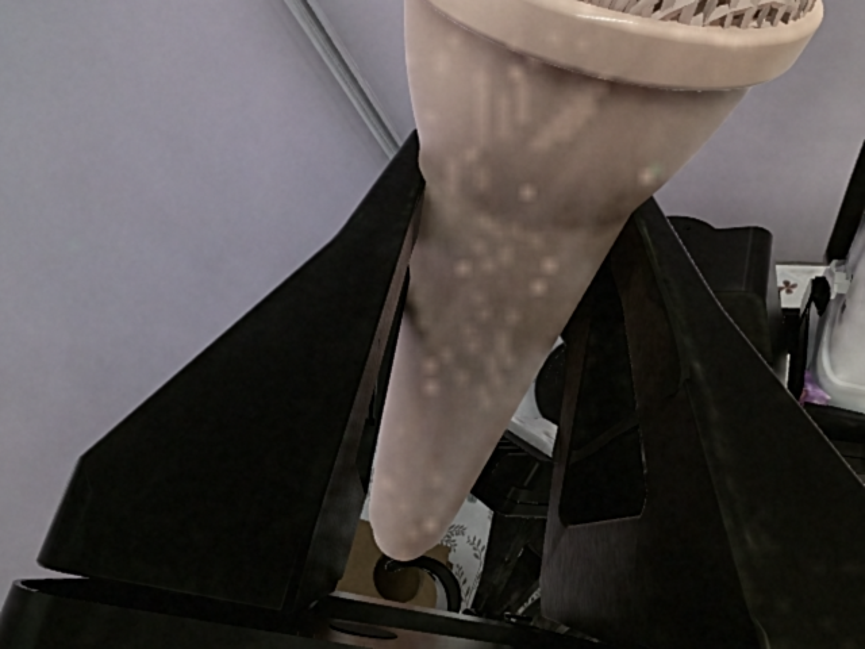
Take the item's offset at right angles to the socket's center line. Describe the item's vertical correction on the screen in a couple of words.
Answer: Move it up
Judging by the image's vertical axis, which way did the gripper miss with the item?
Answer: Down
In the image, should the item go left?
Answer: No
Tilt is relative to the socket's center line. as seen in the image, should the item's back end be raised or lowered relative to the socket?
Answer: it should be lowered.
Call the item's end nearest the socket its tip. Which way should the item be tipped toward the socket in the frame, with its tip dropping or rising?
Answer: rising
